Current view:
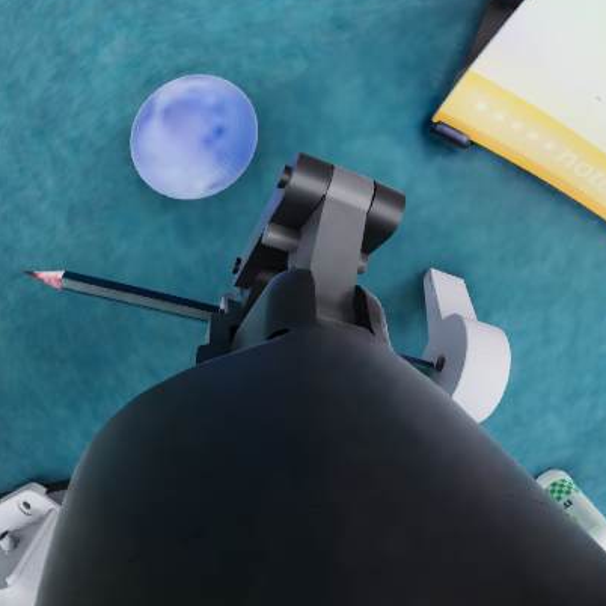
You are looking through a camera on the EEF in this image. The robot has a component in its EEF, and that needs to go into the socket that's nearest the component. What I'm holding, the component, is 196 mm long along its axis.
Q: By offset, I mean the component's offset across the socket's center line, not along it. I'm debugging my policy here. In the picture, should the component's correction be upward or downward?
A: Upward
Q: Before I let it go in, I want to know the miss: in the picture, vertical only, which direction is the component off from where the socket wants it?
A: Down
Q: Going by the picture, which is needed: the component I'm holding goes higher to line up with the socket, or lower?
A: higher
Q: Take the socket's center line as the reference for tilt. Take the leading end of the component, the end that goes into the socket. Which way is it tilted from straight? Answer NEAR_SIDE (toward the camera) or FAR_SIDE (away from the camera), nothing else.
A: FAR_SIDE
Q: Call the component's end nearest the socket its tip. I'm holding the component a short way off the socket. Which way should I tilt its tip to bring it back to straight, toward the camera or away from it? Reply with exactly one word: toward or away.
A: toward
